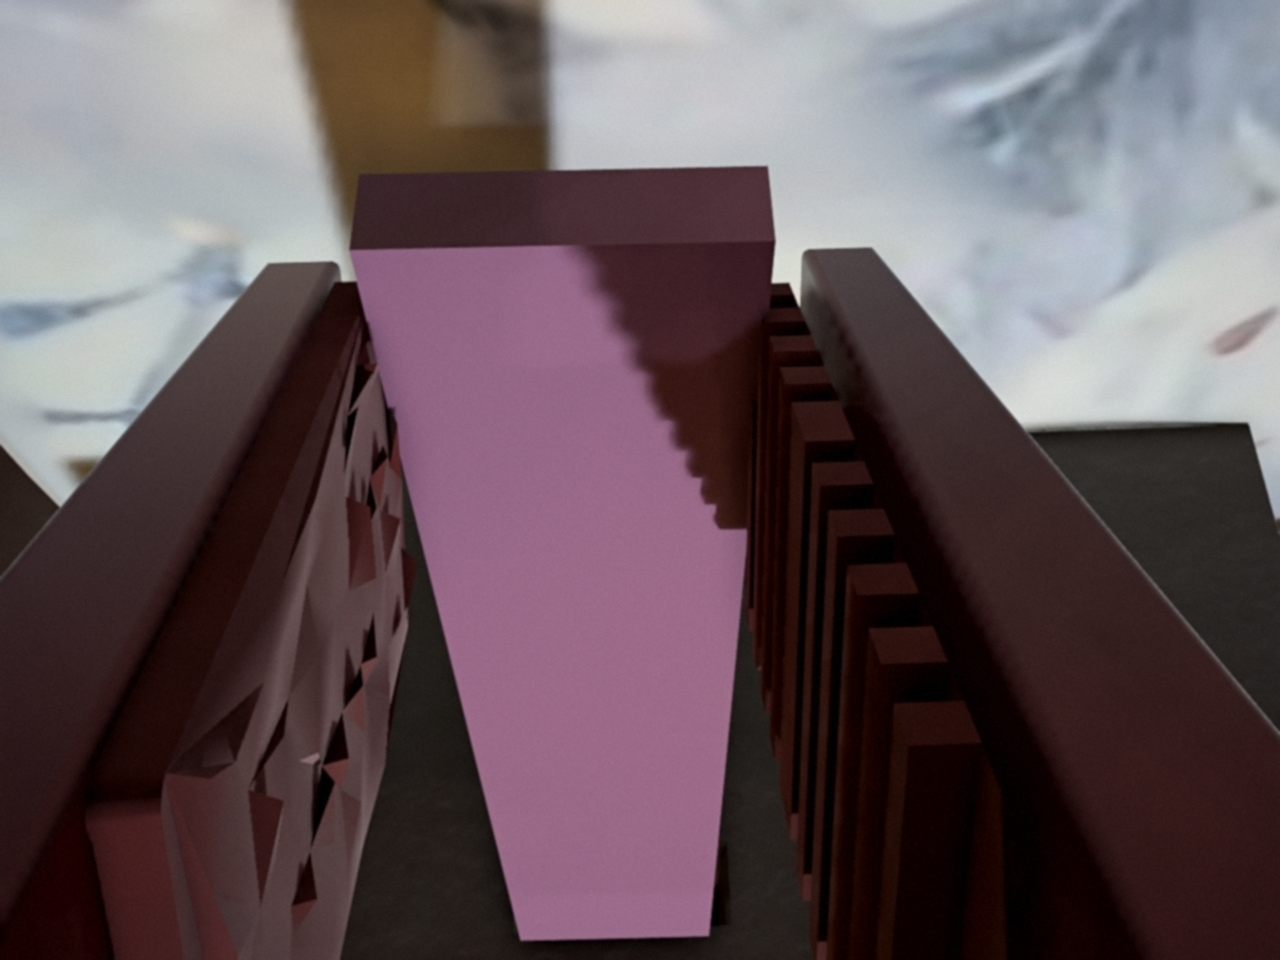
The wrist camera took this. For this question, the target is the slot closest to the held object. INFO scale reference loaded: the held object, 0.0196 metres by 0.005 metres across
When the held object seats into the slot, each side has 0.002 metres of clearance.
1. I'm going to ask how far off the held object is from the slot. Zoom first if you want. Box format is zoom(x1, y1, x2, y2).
zoom(430, 460, 930, 960)
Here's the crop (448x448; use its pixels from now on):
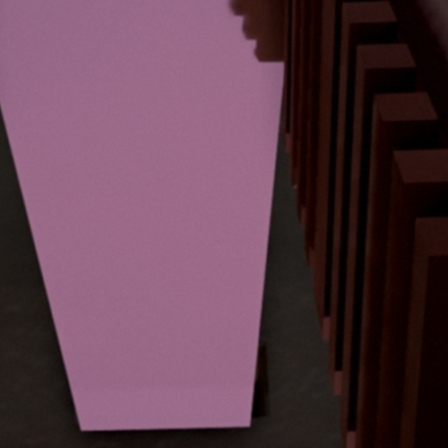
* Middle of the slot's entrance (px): (171, 382)
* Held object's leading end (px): (165, 407)
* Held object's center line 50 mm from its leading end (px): (151, 216)
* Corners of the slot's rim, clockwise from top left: (75, 349), (265, 341), (270, 416), (75, 424)
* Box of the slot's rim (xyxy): [75, 341, 270, 424]
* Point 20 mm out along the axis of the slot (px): (170, 343)
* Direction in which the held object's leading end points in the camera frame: [0.01, 0.57, 0.82]
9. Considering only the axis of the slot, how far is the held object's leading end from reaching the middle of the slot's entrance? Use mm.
Unclear from nearly end-on: about 3 to 20 mm. A side view would help.
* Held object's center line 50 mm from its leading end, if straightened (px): (157, 288)
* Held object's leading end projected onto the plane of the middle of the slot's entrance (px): (165, 415)
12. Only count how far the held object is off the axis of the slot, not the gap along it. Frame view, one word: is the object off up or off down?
down
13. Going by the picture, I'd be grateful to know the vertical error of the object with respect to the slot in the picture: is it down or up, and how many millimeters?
Down, 4 mm
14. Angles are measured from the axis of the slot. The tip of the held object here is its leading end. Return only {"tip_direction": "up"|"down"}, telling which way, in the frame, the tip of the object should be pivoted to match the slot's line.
{"tip_direction": "up"}
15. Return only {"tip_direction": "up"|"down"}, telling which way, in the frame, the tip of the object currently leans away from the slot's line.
{"tip_direction": "down"}
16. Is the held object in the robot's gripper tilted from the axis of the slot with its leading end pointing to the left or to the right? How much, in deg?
Right, 0.6°
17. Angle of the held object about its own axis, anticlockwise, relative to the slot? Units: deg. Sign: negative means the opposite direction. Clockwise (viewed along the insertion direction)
-1.0
